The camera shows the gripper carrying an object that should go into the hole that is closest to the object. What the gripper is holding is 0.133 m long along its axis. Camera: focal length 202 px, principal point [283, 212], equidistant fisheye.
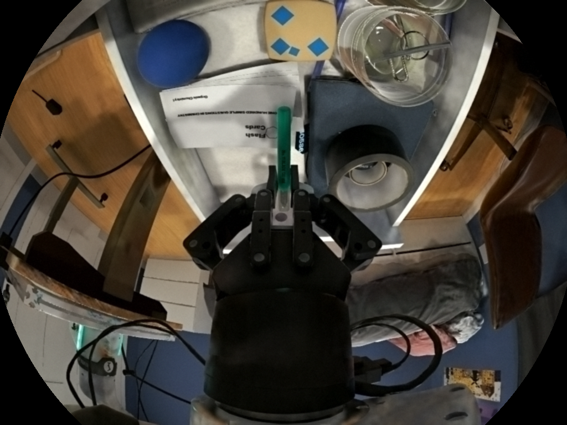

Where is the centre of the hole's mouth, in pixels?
[281, 217]
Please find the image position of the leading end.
[284, 210]
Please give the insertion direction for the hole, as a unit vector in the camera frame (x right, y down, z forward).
[0.01, 0.56, 0.83]
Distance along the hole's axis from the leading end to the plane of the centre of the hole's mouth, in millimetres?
18.9 mm
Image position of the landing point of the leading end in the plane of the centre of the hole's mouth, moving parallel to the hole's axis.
[284, 219]
